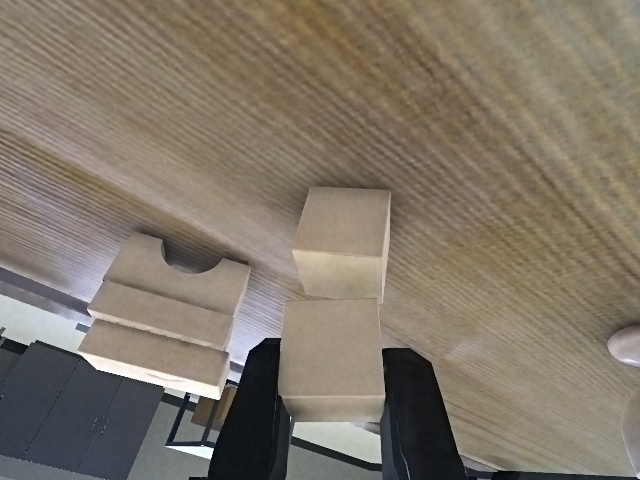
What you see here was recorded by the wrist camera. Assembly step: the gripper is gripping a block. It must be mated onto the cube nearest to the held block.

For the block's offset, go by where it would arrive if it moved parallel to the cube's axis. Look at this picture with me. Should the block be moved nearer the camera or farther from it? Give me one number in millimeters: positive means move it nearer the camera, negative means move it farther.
+5 mm

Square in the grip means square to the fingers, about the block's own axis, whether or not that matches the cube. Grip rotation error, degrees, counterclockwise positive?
+5°

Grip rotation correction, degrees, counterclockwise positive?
-5°

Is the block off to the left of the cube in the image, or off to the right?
It's off to the right.

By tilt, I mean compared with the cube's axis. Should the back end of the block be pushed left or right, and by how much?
Left, 10°

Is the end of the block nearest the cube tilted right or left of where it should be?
left
